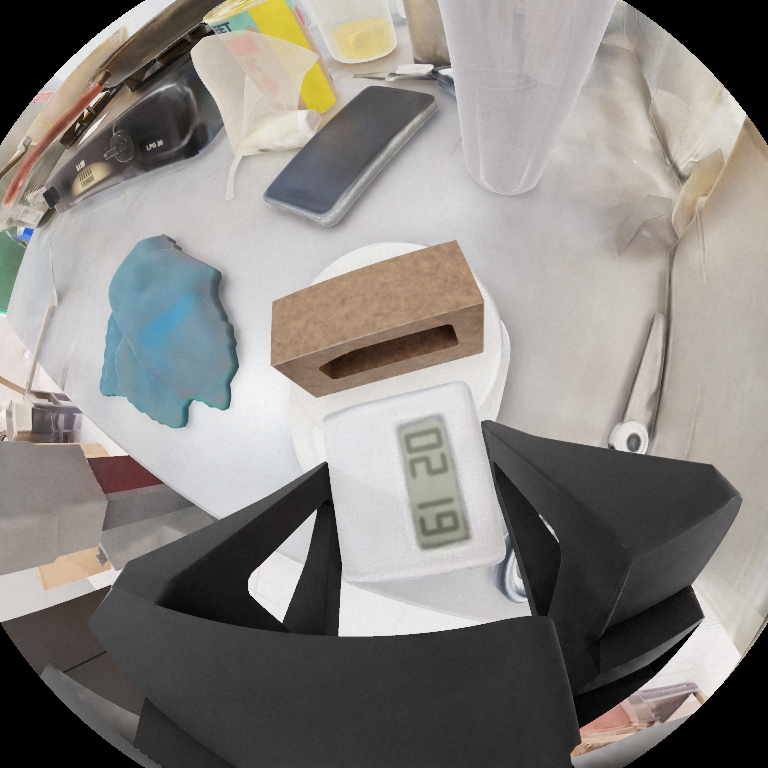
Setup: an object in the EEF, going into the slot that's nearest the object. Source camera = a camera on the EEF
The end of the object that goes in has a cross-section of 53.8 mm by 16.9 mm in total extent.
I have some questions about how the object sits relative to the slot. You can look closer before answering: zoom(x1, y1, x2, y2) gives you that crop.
zoom(200, 230, 620, 650)
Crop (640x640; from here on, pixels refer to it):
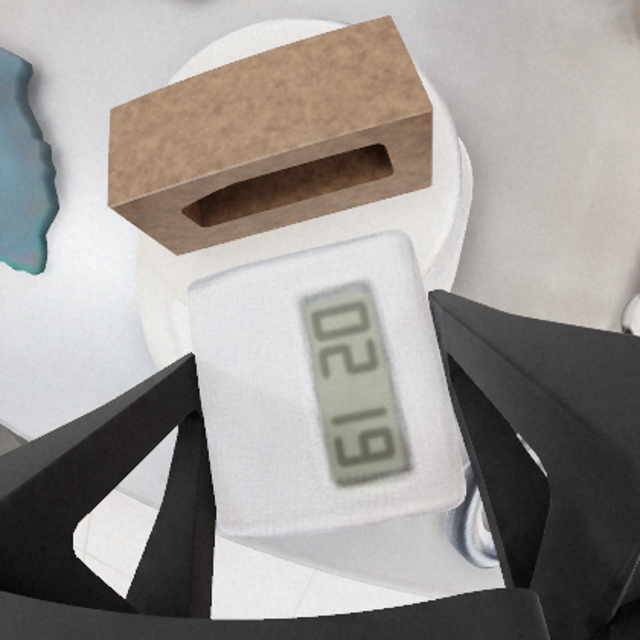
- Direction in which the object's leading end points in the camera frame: [-0.17, -0.92, 0.35]
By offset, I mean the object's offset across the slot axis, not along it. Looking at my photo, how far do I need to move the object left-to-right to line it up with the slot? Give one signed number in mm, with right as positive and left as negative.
+1 mm
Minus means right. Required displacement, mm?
-1 mm
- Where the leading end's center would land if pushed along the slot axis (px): (282, 185)
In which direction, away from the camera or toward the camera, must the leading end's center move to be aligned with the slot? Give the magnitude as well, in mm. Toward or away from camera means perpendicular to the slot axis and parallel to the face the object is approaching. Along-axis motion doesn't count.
Away, 2 mm
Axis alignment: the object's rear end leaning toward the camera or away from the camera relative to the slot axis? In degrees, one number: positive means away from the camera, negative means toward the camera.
4
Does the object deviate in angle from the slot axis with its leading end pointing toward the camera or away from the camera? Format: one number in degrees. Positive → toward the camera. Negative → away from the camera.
4
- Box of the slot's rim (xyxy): [181, 144, 394, 225]
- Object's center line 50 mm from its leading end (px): (337, 481)
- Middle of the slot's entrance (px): (285, 187)
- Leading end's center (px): (297, 260)
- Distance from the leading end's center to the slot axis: 2 mm
